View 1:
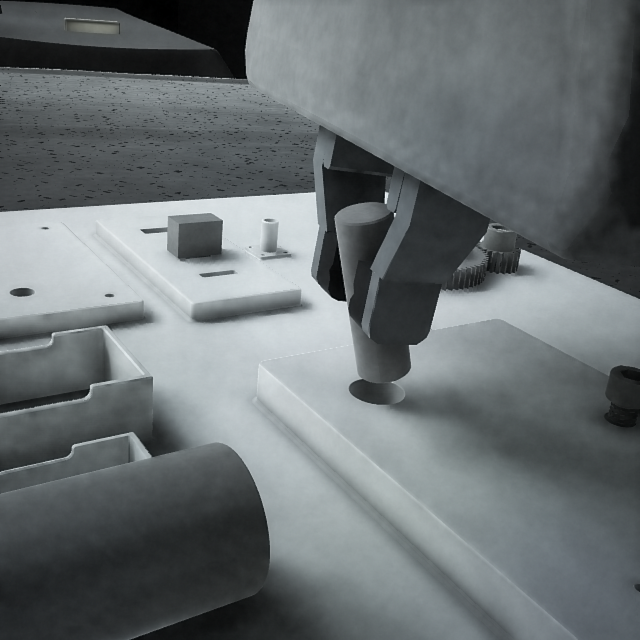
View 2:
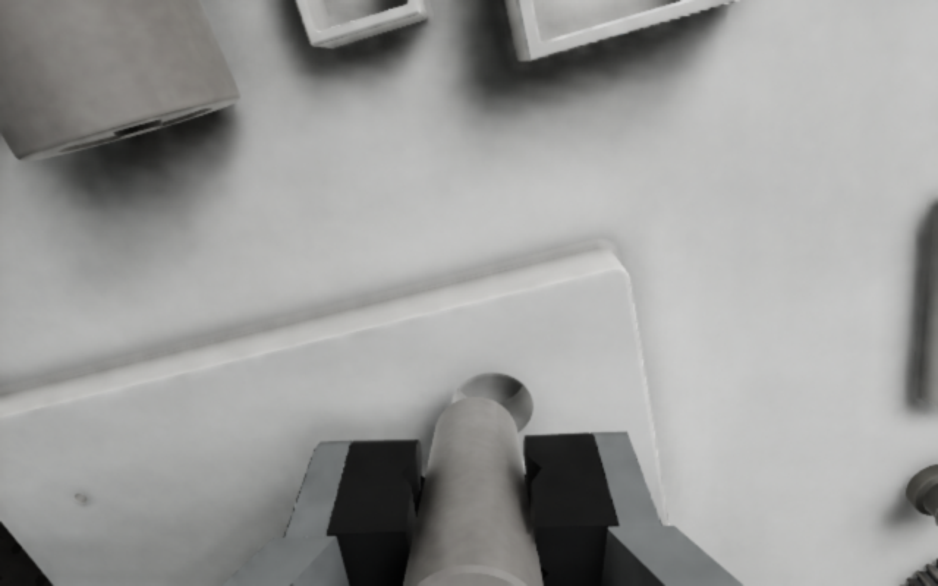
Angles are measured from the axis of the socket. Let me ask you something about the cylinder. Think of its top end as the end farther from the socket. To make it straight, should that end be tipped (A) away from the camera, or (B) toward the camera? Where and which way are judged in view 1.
A

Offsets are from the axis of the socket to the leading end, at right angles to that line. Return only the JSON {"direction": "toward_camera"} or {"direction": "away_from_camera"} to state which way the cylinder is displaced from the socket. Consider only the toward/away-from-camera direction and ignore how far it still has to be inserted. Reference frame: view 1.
{"direction": "toward_camera"}

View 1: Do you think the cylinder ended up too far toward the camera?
Yes

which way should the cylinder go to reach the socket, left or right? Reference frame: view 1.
left

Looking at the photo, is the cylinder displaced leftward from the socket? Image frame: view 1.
No

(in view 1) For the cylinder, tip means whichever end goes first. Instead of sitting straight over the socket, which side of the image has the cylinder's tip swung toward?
Right

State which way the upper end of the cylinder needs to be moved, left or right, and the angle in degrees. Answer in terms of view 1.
Right, 13 degrees

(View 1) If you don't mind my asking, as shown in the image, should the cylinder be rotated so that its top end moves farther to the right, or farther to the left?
Its top end should move 13° farther to the right.
